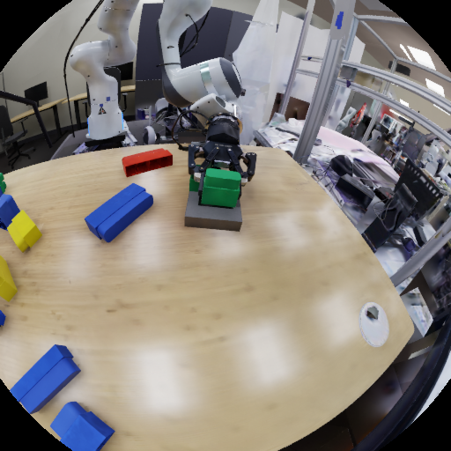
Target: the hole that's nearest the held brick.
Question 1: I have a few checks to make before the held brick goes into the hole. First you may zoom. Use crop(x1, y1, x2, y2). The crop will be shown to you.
crop(180, 130, 280, 230)
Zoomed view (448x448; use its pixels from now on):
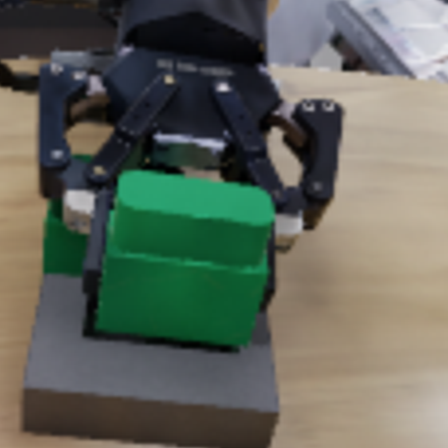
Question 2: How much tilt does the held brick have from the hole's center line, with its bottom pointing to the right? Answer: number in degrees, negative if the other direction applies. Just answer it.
-1
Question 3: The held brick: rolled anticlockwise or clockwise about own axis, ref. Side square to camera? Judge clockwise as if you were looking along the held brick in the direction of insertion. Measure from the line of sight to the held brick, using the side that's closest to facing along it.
Anticlockwise
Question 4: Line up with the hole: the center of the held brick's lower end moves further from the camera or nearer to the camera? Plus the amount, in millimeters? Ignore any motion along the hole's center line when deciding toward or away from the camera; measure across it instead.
Unclear from this view: probably between 7.0 mm nearer and 4.0 mm further. I'd look again from closer, or from another side.
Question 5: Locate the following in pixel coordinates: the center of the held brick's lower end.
(172, 314)
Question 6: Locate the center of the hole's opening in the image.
(161, 320)
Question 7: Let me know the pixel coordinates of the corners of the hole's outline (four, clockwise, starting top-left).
(88, 288), (235, 304), (239, 354), (81, 338)
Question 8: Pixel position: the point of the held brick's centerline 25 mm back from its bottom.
(182, 266)
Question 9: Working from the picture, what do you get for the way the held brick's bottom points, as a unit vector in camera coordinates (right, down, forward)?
[-0.17, 0.68, 0.71]
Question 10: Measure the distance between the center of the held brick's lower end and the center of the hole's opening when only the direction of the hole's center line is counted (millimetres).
3.2 mm
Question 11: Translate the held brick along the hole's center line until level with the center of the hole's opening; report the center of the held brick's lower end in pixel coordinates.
(171, 320)
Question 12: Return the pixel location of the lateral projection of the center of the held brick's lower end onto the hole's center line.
(162, 314)
